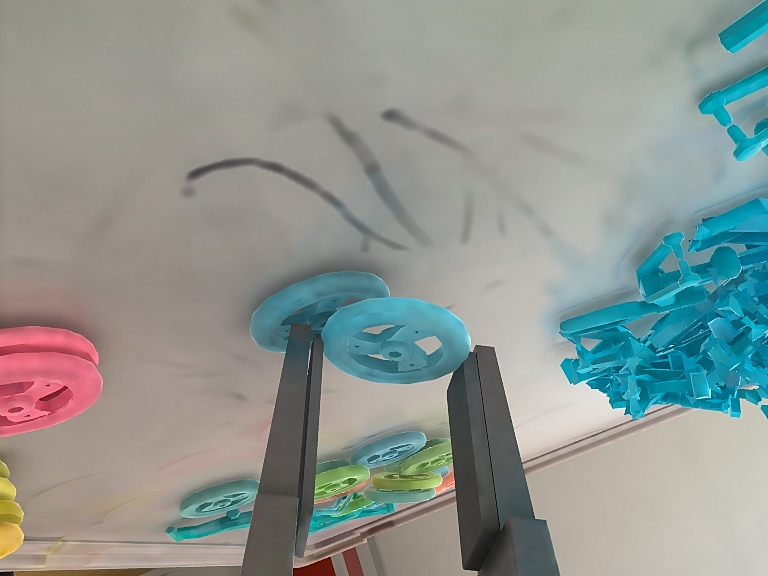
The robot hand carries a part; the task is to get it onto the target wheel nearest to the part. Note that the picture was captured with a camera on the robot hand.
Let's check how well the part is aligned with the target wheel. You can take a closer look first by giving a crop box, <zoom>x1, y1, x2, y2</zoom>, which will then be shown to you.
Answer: <zoom>200, 120, 650, 570</zoom>
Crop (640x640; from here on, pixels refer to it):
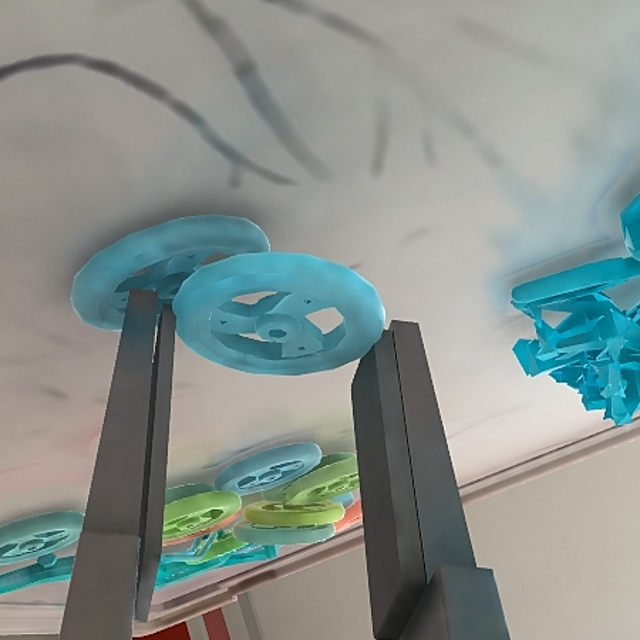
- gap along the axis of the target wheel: 7.5 mm
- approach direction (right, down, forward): [-0.31, -0.86, 0.40]
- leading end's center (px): (278, 303)
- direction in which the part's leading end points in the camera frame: [0.04, -0.83, 0.56]
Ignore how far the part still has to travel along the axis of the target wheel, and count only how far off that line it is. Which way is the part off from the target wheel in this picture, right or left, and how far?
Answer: Right, 13.6 mm
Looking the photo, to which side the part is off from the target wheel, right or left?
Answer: Right
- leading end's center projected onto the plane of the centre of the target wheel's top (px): (262, 258)
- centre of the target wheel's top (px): (176, 290)
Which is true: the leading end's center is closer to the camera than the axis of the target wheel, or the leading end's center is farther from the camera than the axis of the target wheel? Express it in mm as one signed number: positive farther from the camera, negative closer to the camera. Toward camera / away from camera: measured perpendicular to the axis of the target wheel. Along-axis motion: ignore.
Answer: -1.2
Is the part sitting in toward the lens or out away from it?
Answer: in
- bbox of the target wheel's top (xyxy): [78, 239, 271, 336]
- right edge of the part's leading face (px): (383, 298)
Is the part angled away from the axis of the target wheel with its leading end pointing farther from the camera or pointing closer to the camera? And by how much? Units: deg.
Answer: 12° farther
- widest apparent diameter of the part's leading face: 208 px
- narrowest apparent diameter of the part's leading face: 106 px
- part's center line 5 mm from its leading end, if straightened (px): (289, 334)
